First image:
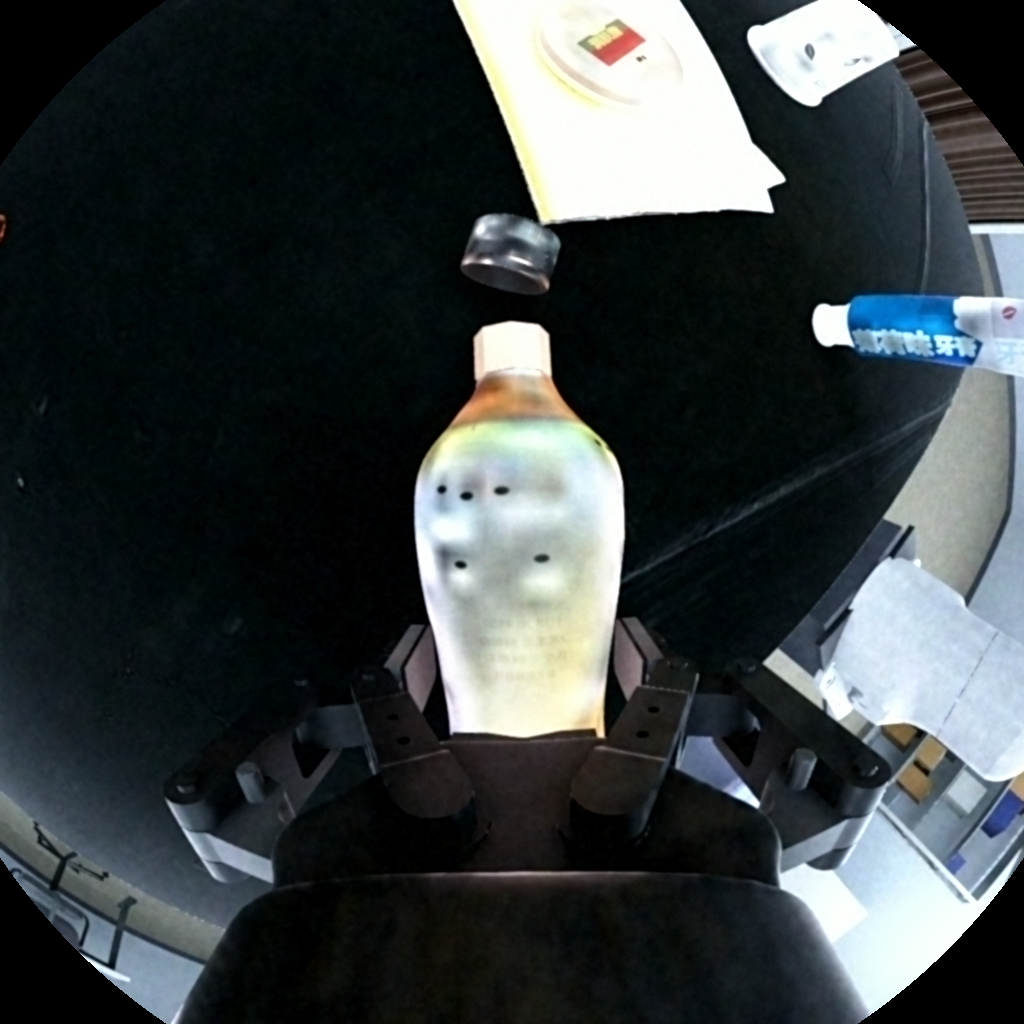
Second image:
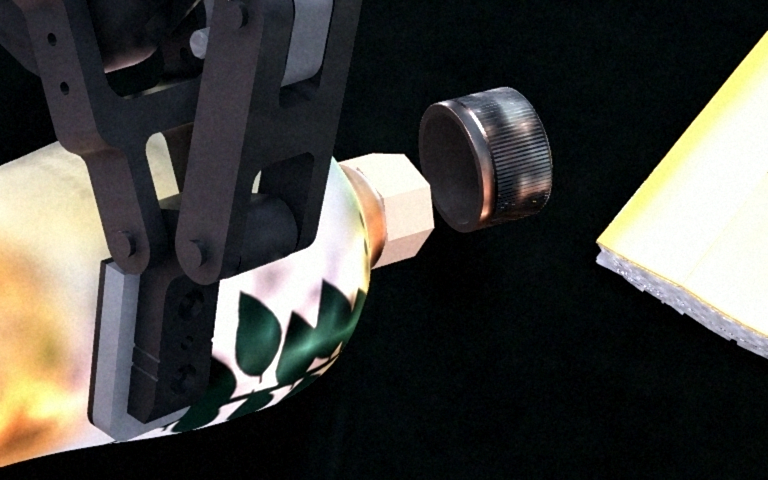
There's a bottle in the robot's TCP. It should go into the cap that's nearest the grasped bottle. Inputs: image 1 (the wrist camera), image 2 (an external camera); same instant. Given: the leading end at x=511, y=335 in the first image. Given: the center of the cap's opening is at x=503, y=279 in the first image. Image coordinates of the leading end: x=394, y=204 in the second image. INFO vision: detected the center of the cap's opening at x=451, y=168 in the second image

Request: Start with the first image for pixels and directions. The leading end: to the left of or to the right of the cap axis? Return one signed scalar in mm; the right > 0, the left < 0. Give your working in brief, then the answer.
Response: Leading end at x=511, y=335, cap at x=503, y=279
Gap along the axis ≈ 19.1 mm
Pushed straight in, it lands at x=526, y=284
Its miss has a component of 22.7 px to the right
Scale that way ≈ 2.91 px/mm
Offset = 22.7 / 2.91 = 7.8 mm
Answer: 7.8
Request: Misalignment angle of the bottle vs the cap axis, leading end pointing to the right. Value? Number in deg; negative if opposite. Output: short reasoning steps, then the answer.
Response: Leading end at x=511, y=335
50 mm back along its center line: x=517, y=480
If it were straight, that would be at x=474, y=473
The difference has a component of 41.3 px to the right
At about 2.93 px/mm, that's 41.3 / 2.93 = 14.1 mm
Its back end leans asin(14.1 / 50) = 16° that way, so its leading end points to the left
Answer: -16
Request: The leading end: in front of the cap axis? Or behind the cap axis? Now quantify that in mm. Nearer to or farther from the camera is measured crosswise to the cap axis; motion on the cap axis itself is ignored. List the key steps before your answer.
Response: The first image: leading end at x=511, y=335, cap at x=503, y=279
The second image: leading end at x=394, y=204, cap at x=451, y=168
Let g be the gap along the axis, d the offset away from the first image's camera, and s the offset to the right in the first image
s ≈ 7.8 mm
In the first image it looks 18.2 mm out along the axis: 0.97 g + 0.26 d - 0.01 s = 18.2
In the second image it looks 4.6 mm across the axis (down is positive): 0.75 d + 0.66 s = 4.6
Solving: g = 19.0 mm, d = -0.7 mm
Answer: 0.7 mm in front
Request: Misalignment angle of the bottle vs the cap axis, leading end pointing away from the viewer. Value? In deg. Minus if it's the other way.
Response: 14
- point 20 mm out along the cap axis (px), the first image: x=488, y=332
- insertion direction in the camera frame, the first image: [0.26, -0.93, -0.26]
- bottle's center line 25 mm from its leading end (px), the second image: x=317, y=227
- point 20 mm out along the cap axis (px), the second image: x=374, y=188
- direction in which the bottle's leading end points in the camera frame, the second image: [0.68, -0.21, 0.71]
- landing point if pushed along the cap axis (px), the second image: x=467, y=184
